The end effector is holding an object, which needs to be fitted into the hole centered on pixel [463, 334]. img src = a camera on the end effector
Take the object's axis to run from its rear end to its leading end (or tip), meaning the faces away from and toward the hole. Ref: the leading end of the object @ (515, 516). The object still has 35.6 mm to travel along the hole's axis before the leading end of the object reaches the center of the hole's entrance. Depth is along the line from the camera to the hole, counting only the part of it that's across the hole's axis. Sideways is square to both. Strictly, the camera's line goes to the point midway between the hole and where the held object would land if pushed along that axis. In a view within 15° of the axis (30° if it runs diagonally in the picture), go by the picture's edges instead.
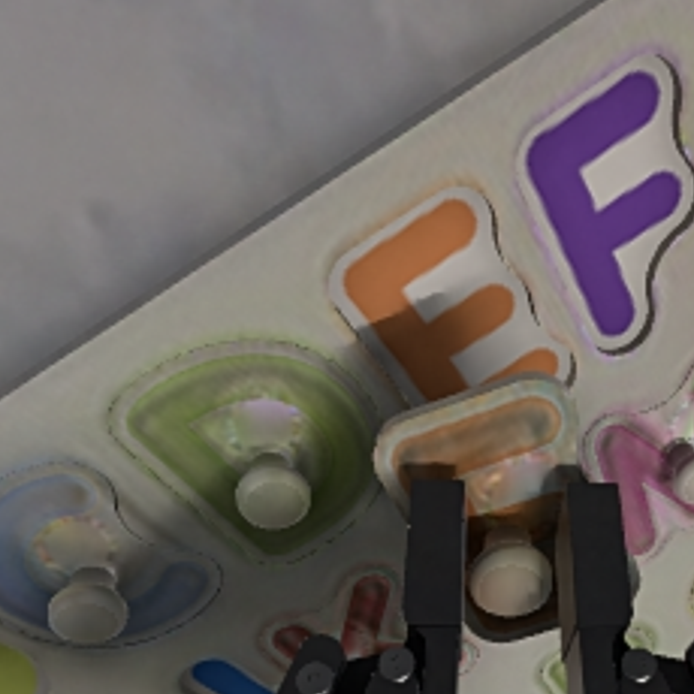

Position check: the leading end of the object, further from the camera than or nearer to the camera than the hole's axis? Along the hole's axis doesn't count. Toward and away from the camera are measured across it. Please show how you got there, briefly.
Leading end at (515, 516), hole at (463, 334)
Gap along the axis ≈ 35.6 mm
Pushed straight in, it lands at (459, 410)
Its miss has a component of 62.8 px further from the camera
Scale that way ≈ 4.83 px/mm
Offset = 62.8 / 4.83 = 13.0 mm
Final answer: further

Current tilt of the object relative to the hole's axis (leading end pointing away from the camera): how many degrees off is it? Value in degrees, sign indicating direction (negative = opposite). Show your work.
Leading end at (515, 516)
10 mm back along its center line: (519, 554)
If it were straight, that would be at (536, 555)
The difference has a component of 7.5 px nearer to the camera
At about 4.92 px/mm, that's 7.5 / 4.92 = 1.5 mm
Its rear end leans asin(1.5 / 10) = 9° that way, so its leading end points further from the camera
Final answer: 9

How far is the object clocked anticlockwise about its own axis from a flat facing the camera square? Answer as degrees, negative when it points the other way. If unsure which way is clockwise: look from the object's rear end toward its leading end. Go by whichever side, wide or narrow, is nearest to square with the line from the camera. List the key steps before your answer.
Across its leading end, its midline runs from (427, 547) to (607, 484)
Square to the camera, that would run from (419, 524) to (612, 508)
So it's rolled about 17° anticlockwise
Final answer: 17

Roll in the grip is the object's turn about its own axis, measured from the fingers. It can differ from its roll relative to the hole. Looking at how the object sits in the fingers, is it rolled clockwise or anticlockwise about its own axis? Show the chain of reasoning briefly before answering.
Across its leading end, its midline runs from (427, 547) to (607, 484)
Square in the fingers, that would run from (418, 516) to (611, 517)
So it's rolled about 23° anticlockwise
Final answer: anticlockwise

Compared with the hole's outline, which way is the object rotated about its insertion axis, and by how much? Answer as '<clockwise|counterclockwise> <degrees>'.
clockwise 8

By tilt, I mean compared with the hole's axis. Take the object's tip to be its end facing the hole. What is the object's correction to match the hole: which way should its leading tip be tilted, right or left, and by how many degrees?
Left, 12 degrees

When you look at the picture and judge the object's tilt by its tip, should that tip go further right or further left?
The tip should go further left.
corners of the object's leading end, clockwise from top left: (359, 429), (559, 352), (646, 589), (482, 641)
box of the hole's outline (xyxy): [309, 163, 587, 468]
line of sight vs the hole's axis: 27°
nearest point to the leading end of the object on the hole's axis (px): (526, 431)
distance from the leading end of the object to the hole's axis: 15.2 mm
